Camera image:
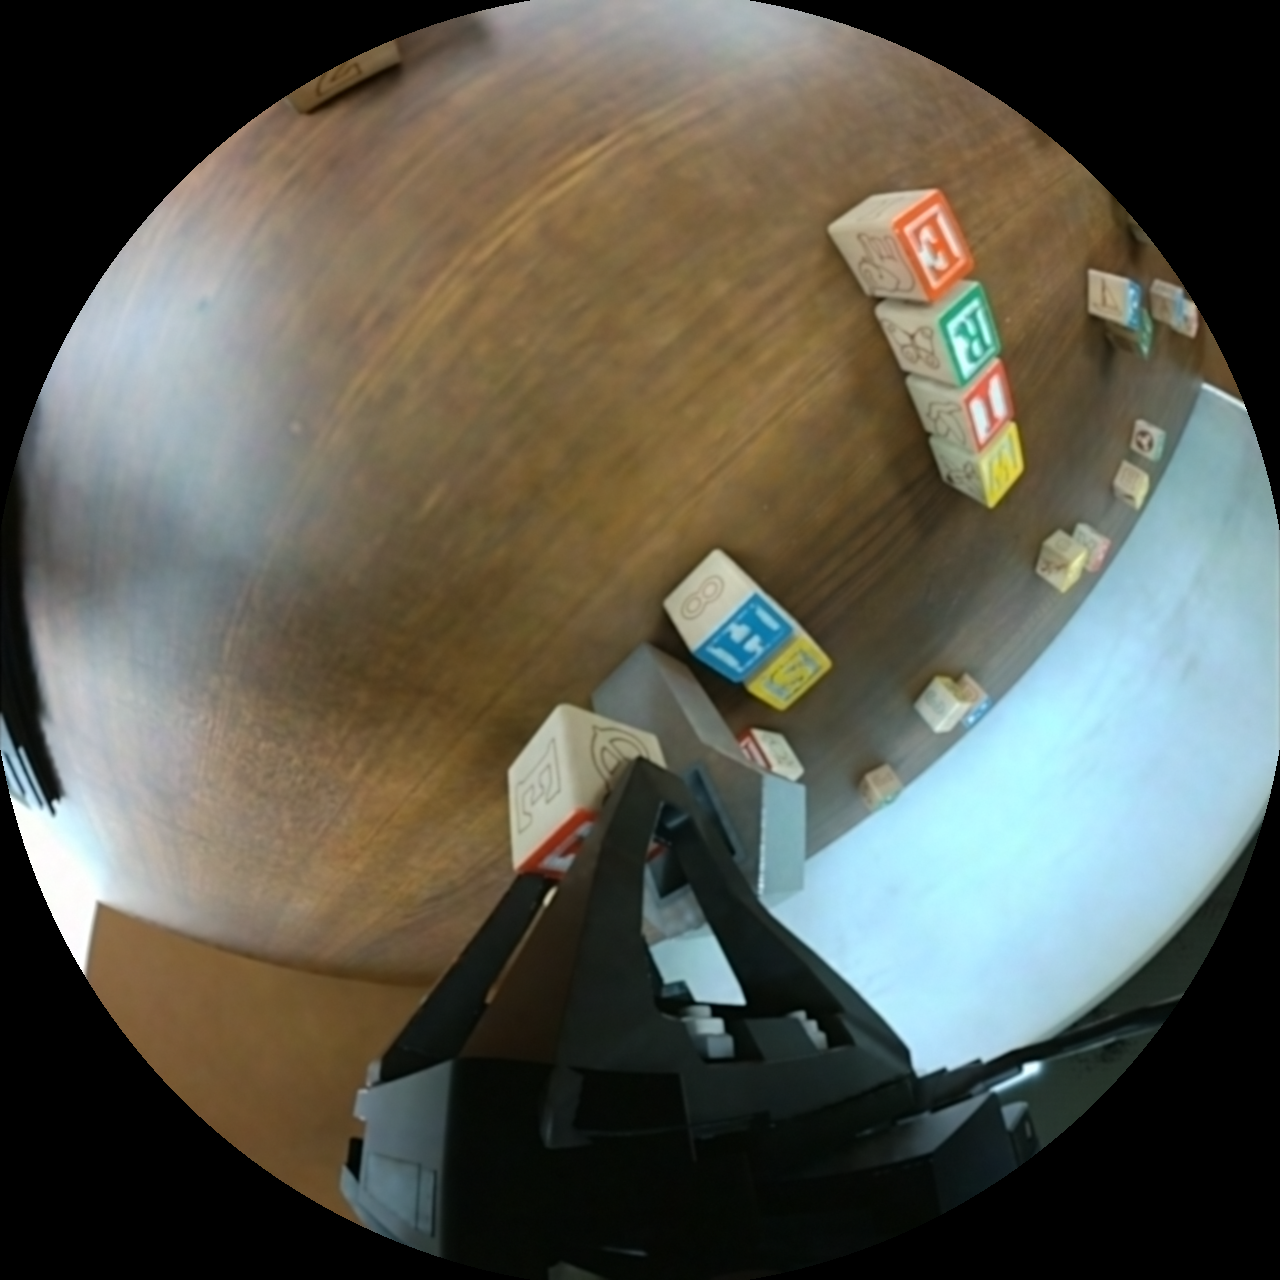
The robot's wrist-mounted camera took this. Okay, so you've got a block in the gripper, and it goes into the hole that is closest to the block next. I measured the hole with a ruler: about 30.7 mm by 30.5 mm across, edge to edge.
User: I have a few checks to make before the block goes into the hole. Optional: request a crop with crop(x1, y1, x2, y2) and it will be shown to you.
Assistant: crop(560, 660, 940, 1040)
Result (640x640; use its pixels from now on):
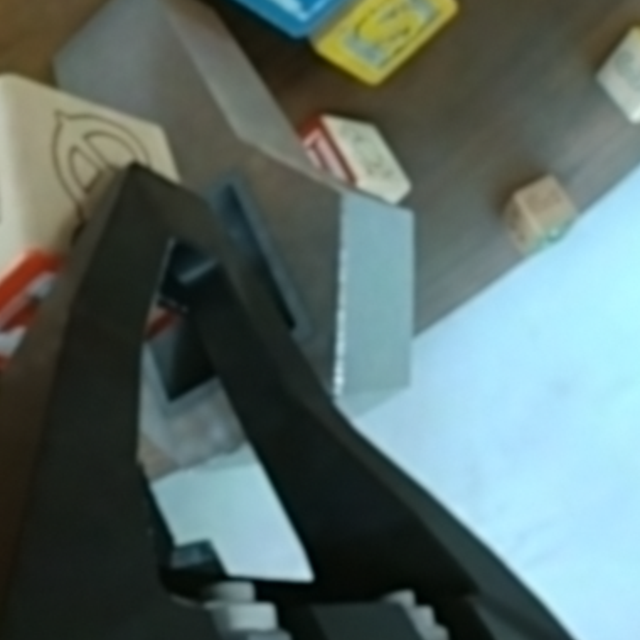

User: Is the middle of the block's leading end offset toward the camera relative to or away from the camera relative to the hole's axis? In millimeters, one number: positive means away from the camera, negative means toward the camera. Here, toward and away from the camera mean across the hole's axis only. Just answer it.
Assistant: -5.1

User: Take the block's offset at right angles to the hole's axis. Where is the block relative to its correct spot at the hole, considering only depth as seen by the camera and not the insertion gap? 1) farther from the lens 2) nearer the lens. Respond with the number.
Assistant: 2

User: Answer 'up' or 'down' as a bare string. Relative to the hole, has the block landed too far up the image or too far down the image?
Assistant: up

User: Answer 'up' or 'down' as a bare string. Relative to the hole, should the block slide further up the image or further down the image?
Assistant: down

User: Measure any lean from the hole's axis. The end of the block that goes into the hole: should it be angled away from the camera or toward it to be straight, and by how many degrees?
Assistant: Away from the camera, 8°

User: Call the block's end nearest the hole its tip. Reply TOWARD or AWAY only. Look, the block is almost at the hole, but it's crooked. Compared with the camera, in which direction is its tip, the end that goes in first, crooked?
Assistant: TOWARD

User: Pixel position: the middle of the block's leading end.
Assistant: [131, 255]

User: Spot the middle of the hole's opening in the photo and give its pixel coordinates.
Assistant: [200, 295]

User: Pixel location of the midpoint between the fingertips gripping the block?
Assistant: [88, 251]

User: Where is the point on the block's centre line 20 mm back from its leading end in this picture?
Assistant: [20, 230]

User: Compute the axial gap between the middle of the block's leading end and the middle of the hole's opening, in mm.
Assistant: 24.2 mm

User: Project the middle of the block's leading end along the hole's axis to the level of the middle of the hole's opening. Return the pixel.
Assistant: [226, 273]
